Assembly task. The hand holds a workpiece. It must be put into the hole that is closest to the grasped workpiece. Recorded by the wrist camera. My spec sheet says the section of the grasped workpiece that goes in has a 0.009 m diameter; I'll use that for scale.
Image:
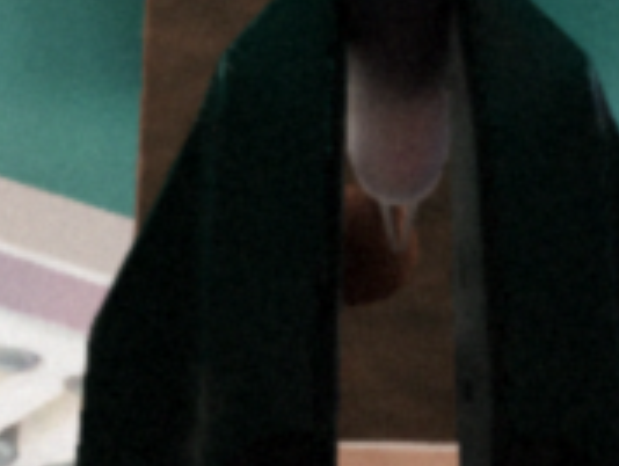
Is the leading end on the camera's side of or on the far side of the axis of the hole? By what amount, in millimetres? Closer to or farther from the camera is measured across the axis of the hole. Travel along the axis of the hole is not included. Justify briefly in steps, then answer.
Leading end at (397, 247), hole at (350, 244)
Gap along the axis ≈ 5.8 mm
Pushed straight in, it lands at (393, 273)
Its miss has a component of 22.1 px towards the camera
Scale that way ≈ 8.5 px/mm
Offset = 22.1 / 8.5 = 2.6 mm
=> 2.6 mm to the camera's side
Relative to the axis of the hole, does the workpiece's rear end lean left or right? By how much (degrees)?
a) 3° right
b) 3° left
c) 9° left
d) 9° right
b
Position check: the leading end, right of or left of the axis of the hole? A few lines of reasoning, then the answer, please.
Leading end at (397, 247), hole at (350, 244)
Gap along the axis ≈ 5.8 mm
Pushed straight in, it lands at (393, 273)
Its miss has a component of 46.9 px right
Scale that way ≈ 9.61 px/mm
Offset = 46.9 / 9.61 = 4.9 mm
=> Right
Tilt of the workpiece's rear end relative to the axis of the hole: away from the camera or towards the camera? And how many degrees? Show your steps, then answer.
If it were straight, the workpiece would be seen about 28° from end-on
It's seen about 19° from end-on
Its rear end leans 28 - 19 = 9° towards the camera, so its leading end points away from the camera
=> 9° towards
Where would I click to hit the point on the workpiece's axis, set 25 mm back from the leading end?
(398, 156)
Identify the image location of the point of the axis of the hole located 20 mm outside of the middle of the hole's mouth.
(362, 148)
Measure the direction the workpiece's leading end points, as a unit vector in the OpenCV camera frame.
[0.06, 0.32, 0.95]
